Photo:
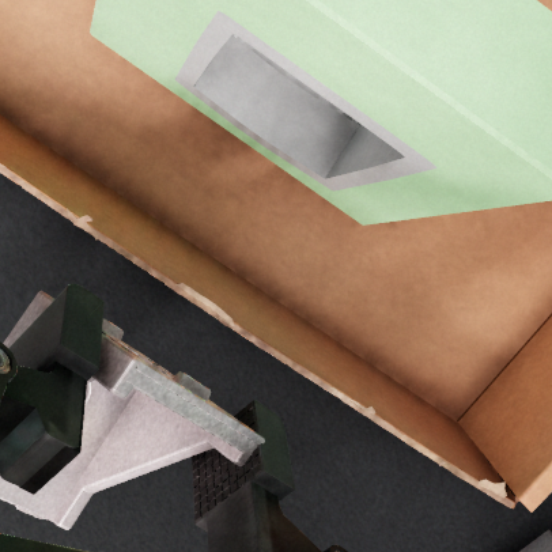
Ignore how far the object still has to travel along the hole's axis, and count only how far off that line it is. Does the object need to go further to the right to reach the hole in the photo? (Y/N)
N
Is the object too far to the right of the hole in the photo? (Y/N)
Y
